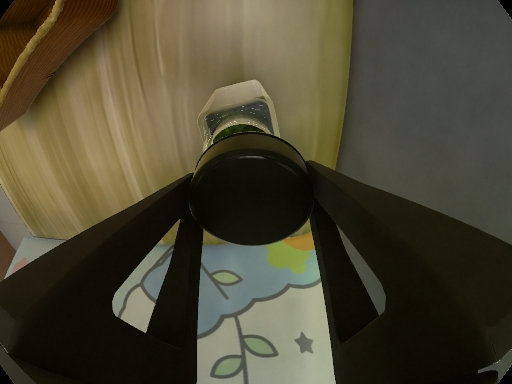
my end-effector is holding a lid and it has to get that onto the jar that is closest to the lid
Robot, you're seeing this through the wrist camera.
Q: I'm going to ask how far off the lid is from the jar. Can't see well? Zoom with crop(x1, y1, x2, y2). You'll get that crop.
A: crop(150, 70, 350, 270)
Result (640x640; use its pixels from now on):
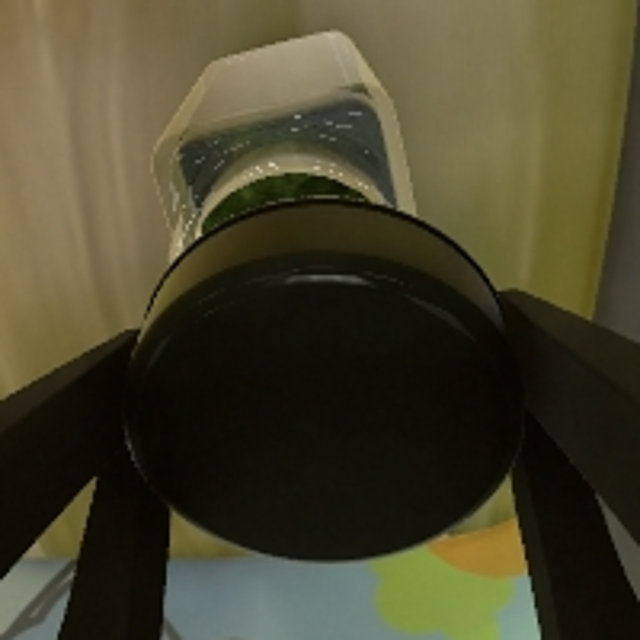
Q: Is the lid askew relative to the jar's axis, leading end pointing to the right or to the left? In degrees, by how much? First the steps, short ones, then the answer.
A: Leading end at (325, 368)
10 mm back along its center line: (323, 425)
If it were straight, that would be at (329, 422)
The difference has a component of 5.5 px to the left
At about 9.46 px/mm, that's 5.5 / 9.46 = 0.6 mm
Its rear end leans asin(0.6 / 10) = 3° that way, so its leading end points to the right
So: Right, 3°
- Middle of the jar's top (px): (294, 278)
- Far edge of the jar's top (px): (299, 382)
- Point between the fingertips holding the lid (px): (325, 350)
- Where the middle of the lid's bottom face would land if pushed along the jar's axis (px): (318, 277)
